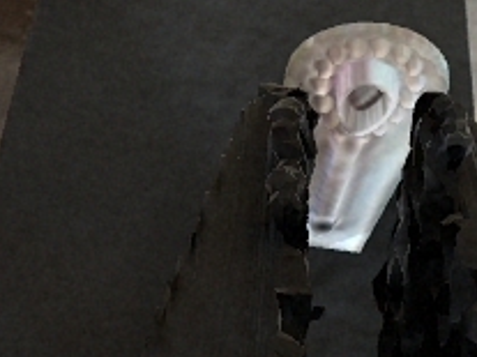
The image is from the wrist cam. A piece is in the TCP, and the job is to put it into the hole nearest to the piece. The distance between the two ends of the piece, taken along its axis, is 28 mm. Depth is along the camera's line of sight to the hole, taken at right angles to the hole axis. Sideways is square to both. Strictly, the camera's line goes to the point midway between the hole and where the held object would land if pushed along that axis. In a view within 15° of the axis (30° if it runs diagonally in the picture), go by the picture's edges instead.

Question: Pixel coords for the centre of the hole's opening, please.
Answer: (260, 311)
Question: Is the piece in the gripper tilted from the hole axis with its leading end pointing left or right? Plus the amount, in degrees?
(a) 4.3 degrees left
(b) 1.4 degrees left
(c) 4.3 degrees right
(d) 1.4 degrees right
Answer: c
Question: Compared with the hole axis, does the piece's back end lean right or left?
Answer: left
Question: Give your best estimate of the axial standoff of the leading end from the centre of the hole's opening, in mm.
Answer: 11 mm
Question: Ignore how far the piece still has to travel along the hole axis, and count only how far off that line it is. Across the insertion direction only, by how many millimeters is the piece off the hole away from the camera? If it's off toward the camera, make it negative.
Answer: +2 mm
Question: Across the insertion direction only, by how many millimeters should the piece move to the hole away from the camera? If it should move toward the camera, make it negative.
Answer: -2 mm
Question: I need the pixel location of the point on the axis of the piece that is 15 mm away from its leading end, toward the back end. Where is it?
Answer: (347, 140)
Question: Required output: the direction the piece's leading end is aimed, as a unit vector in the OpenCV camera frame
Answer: [-0.16, 0.68, 0.71]
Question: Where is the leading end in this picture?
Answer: (312, 242)
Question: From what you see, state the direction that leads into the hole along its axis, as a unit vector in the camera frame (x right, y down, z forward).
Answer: [-0.24, 0.66, 0.71]
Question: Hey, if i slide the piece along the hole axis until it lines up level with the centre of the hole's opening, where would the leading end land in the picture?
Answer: (282, 301)
